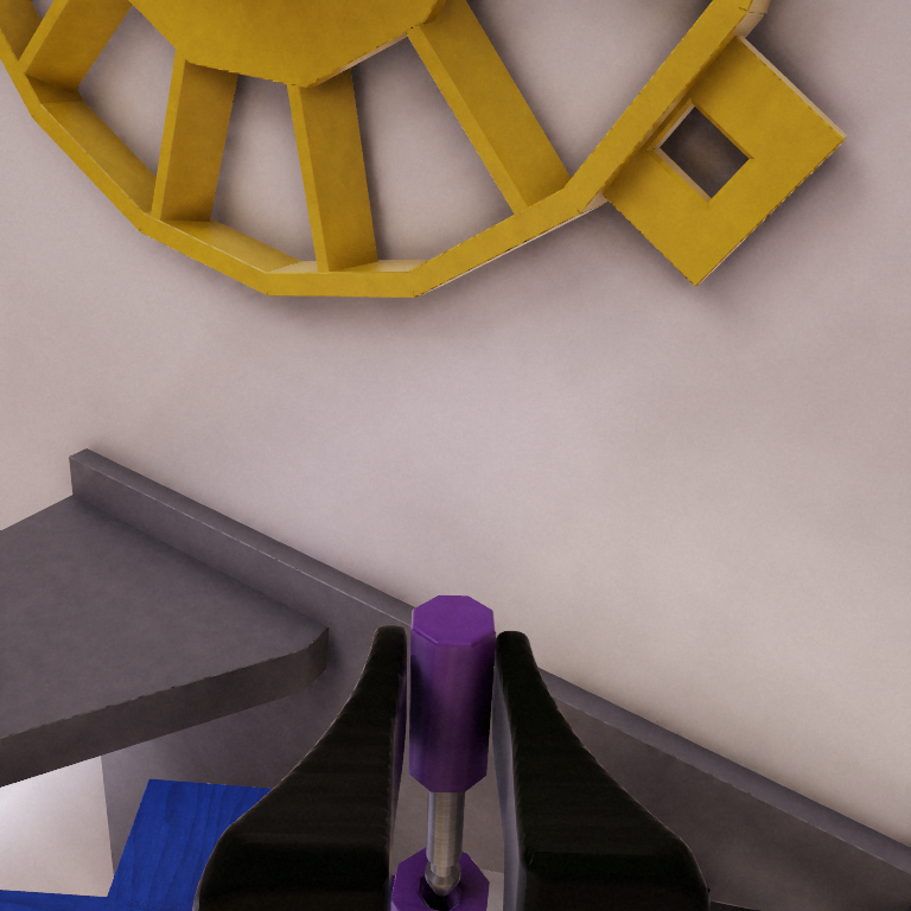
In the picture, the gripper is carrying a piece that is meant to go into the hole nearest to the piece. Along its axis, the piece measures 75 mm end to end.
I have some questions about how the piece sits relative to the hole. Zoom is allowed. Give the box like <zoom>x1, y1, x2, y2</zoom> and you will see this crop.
<zoom>380, 761, 530, 911</zoom>
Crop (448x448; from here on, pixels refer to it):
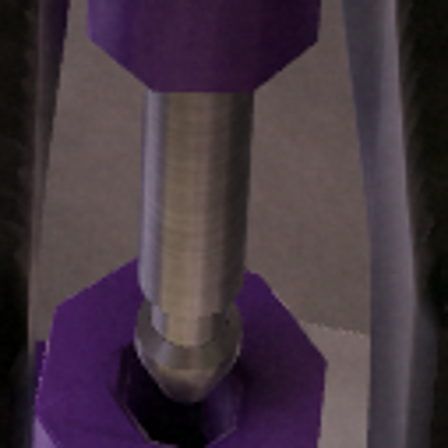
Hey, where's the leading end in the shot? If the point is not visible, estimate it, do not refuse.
[186, 381]
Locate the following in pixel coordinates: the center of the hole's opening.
[184, 388]
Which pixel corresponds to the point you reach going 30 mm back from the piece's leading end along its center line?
[198, 91]
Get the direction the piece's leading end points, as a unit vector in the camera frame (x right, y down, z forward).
[-0.04, 0.90, 0.43]
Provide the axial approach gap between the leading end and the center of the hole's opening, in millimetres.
1.1 mm
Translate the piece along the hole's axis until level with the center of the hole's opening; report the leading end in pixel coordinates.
[184, 390]
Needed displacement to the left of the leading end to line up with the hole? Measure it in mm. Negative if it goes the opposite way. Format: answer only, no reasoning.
0.1
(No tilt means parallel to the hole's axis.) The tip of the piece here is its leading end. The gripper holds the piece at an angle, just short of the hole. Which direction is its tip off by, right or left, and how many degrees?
Right, 6 degrees
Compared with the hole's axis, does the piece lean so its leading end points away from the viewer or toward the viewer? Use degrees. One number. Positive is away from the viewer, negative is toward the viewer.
-2
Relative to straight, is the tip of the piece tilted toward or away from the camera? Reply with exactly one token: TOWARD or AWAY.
TOWARD
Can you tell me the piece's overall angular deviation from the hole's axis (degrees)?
6°
